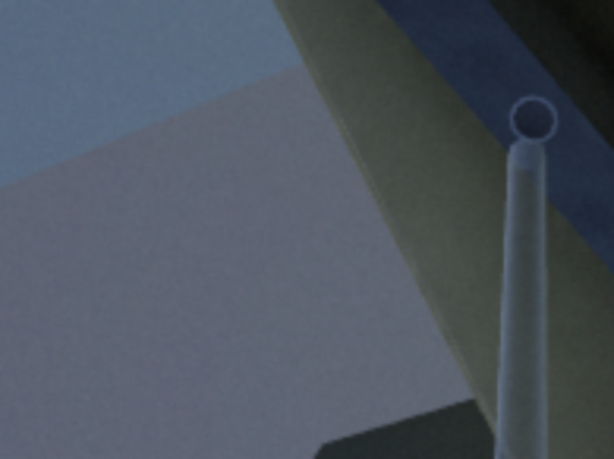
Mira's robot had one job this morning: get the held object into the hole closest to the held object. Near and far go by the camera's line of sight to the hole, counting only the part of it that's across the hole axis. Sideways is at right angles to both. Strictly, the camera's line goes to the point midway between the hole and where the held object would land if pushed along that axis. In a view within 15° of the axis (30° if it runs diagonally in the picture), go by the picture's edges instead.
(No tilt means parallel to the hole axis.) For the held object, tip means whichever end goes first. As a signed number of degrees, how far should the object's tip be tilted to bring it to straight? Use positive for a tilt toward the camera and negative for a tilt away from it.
-6°
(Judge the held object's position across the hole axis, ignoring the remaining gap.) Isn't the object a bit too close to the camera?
No
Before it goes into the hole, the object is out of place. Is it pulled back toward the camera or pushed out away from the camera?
Pushed out
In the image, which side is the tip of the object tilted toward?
Left
